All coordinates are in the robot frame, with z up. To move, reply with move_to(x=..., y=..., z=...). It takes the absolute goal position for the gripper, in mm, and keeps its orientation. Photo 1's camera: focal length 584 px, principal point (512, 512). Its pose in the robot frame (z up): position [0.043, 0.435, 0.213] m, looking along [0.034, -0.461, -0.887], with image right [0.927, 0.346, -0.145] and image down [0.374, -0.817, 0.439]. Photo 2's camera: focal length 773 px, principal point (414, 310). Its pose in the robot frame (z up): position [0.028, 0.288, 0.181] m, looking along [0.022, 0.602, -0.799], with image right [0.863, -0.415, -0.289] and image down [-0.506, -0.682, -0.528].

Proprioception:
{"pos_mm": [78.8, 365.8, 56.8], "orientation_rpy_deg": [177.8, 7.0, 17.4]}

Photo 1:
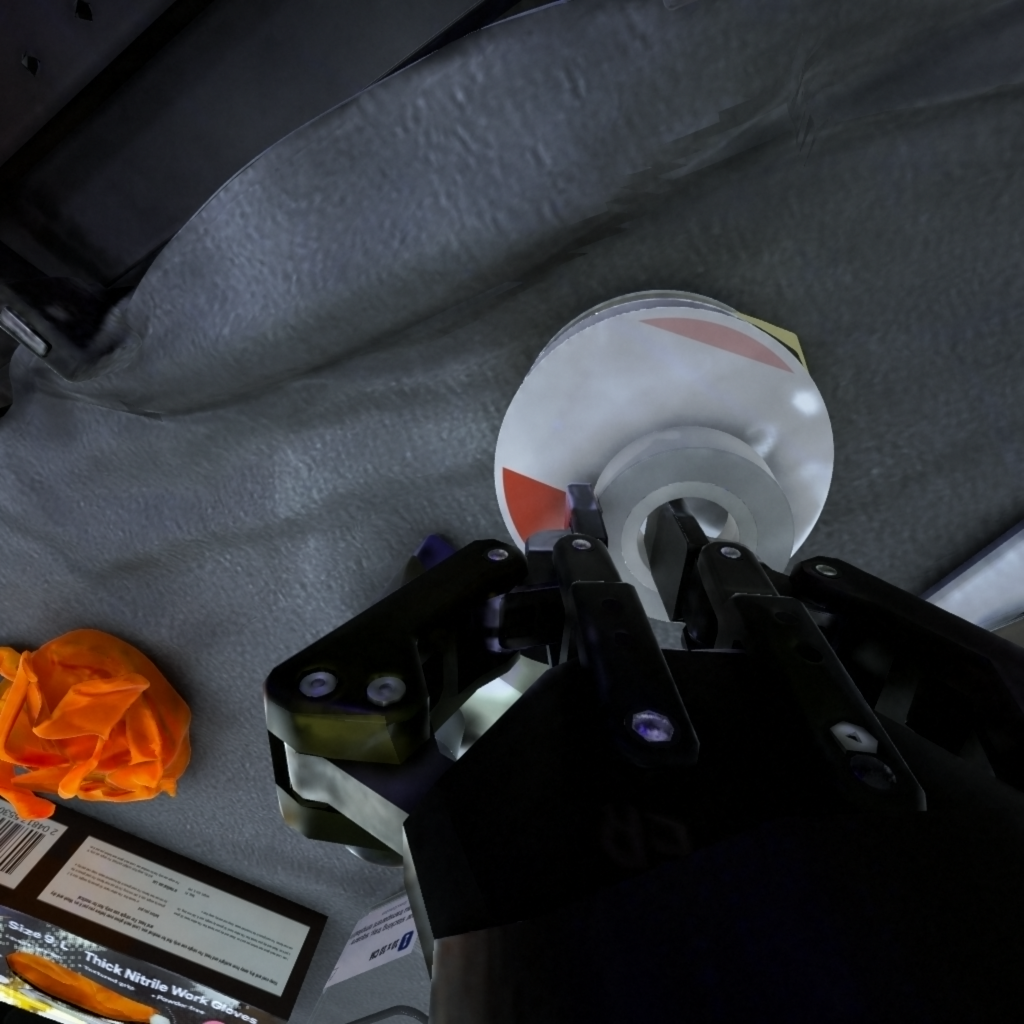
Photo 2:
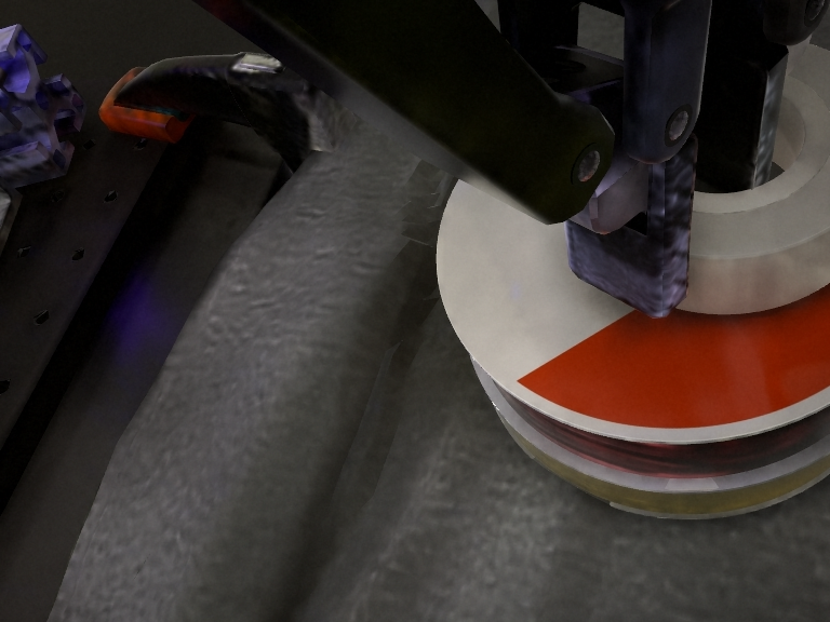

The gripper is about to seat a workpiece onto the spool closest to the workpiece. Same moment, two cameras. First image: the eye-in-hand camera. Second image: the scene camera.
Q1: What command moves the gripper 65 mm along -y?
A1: move_to(x=78.8, y=300.8, z=56.8)
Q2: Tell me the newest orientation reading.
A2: [177.8, 7.0, 17.4]
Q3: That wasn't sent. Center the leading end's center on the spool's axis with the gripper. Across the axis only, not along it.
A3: move_to(x=67.9, y=371.0, z=56.8)
